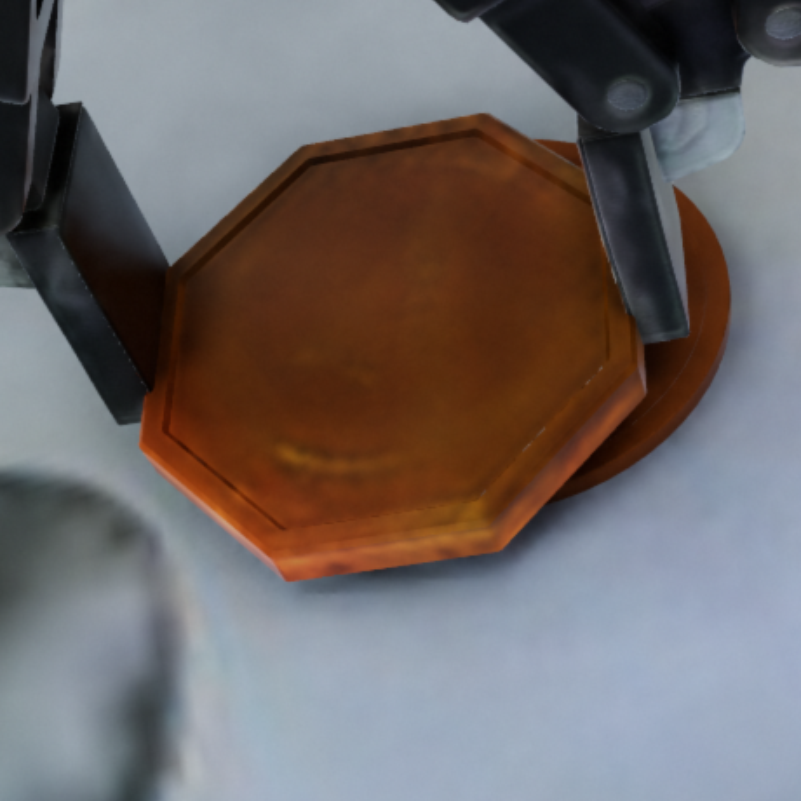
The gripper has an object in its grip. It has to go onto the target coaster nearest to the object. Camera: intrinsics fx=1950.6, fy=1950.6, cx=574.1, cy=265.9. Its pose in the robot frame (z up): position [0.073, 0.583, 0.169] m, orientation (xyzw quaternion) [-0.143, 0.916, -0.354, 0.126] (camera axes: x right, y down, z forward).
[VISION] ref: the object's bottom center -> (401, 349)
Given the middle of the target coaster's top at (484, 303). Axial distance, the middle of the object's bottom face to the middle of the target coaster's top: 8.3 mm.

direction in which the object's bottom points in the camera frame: [0.20, 0.60, 0.78]

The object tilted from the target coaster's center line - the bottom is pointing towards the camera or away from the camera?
away

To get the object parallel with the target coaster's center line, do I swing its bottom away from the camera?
no
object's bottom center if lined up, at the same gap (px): (474, 261)

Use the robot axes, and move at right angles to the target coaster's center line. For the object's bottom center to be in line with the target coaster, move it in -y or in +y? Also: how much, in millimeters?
17 mm -y

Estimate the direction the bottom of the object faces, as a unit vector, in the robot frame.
[-0.03, -0.12, -0.99]
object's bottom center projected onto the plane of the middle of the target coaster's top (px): (413, 390)

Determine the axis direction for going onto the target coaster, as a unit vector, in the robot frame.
[0.00, 0.00, -1.00]

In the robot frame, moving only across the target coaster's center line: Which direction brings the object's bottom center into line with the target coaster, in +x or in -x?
-x

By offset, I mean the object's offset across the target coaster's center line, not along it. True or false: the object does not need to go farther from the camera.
False

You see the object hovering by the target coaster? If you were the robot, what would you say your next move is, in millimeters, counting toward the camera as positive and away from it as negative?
-12 mm

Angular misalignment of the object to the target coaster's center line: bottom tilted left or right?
right

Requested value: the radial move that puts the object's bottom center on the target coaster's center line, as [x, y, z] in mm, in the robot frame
[-3.3, -16.8, 0.0]
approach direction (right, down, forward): [0.13, 0.68, 0.72]
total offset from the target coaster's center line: 17 mm
